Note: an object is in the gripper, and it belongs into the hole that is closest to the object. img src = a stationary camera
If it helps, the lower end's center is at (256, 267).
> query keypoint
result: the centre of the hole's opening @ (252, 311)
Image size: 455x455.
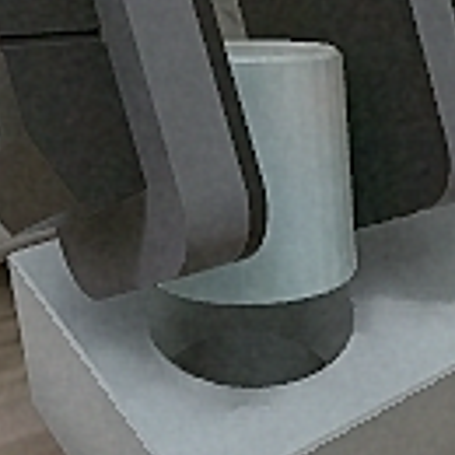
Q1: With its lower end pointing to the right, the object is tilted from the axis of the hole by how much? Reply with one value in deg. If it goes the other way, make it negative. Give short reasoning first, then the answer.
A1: Lower end at (256, 267)
10 mm back along its center line: (252, 161)
If it were straight, that would be at (260, 176)
The difference has a component of 9.0 px to the left
At about 11.55 px/mm, that's 9.0 / 11.55 = 0.8 mm
Its top leans asin(0.8 / 10) = 5° that way, so its lower end points to the right
So: 5
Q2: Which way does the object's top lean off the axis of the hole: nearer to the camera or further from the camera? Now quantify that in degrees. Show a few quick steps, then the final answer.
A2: If it were straight, the object would be seen about 51° from end-on
It's seen about 71° from end-on
Its top leans 71 - 51 = 20° further from the camera, so its lower end points nearer to the camera
So: further, 20°
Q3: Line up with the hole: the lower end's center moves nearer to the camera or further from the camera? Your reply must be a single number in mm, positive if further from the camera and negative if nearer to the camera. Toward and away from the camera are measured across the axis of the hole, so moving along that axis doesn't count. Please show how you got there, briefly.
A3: Lower end at (256, 267), hole at (252, 311)
Gap along the axis ≈ 5.5 mm
Pushed straight in, it lands at (253, 311)
Its miss has a component of 0.2 px further from the camera
Scale that way ≈ 6.99 px/mm
Offset = 0.2 / 6.99 = 0.0 mm
So: 0.0
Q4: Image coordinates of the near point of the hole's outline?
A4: (248, 388)
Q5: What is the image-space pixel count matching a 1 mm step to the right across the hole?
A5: 10.5
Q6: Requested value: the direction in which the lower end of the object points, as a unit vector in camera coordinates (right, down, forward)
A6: [-0.01, 0.96, 0.29]
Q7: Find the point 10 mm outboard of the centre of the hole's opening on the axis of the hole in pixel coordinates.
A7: (256, 228)
